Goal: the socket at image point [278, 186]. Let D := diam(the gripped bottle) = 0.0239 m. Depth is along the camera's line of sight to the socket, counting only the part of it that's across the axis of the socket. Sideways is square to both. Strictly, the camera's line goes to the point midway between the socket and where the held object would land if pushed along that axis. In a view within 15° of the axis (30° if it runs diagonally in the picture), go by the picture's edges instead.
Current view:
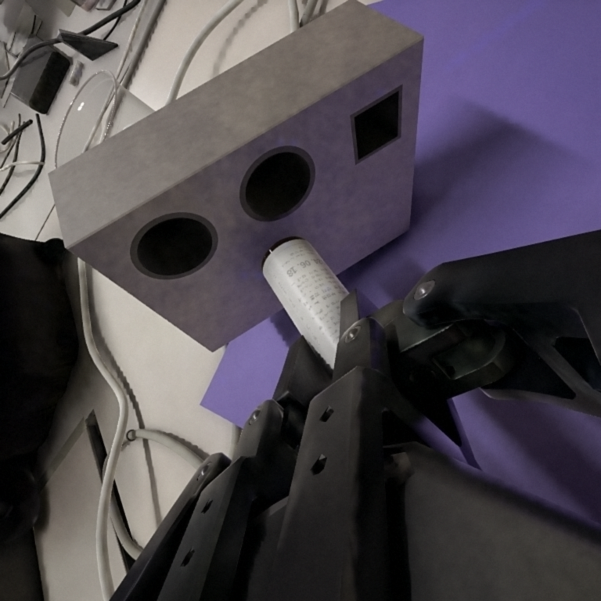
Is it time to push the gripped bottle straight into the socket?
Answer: No. Move the gripped bottle 15.2 mm right and 21.3 mm towards the camera. Then slide it straight in.
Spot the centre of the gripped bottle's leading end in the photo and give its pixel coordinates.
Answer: [284, 256]
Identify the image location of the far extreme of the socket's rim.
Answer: [292, 207]
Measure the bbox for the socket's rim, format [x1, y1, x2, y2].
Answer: [245, 152, 310, 216]
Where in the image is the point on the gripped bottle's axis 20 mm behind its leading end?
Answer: [307, 288]
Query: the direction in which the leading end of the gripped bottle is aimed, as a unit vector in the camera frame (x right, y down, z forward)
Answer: [-0.48, -0.71, 0.51]
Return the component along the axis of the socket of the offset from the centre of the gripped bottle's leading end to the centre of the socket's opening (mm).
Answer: 12.2
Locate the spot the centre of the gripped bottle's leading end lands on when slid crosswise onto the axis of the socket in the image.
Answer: [293, 205]
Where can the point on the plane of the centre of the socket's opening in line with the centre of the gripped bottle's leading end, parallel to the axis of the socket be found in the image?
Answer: [271, 238]
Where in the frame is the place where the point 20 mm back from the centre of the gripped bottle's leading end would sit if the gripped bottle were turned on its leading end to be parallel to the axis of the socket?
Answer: [307, 288]
